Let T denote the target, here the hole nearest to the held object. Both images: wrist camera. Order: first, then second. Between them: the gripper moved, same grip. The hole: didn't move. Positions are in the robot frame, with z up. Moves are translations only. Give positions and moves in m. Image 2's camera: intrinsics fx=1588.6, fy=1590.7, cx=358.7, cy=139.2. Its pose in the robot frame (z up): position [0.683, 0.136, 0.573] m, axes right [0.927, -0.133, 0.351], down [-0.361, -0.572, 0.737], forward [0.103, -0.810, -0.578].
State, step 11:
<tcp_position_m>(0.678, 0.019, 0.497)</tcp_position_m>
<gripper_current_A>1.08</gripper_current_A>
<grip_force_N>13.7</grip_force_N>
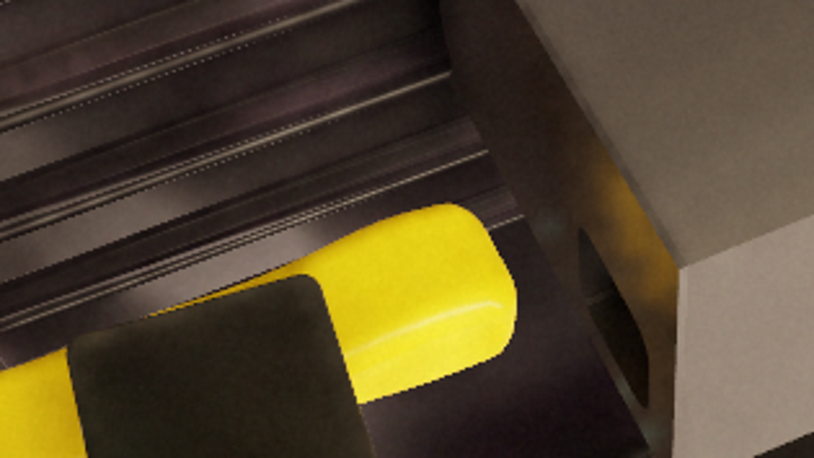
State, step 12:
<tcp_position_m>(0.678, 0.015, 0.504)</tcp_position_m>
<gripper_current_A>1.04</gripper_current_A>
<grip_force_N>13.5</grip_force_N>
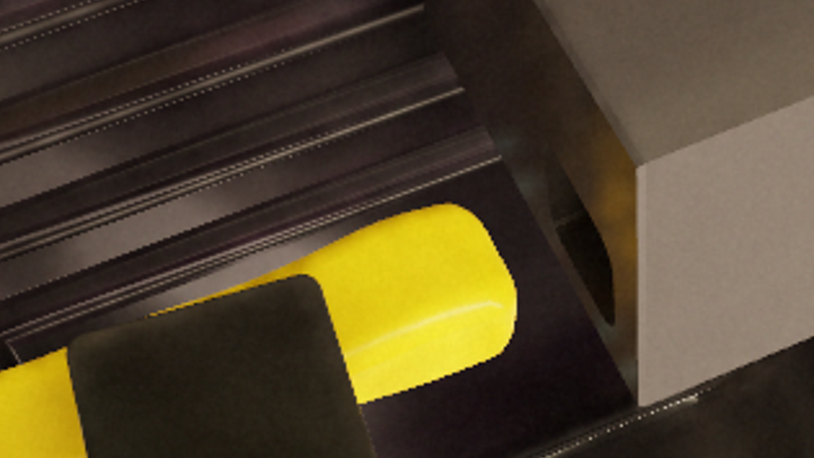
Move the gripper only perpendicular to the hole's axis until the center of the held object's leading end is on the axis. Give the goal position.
(0.678, 0.013, 0.503)
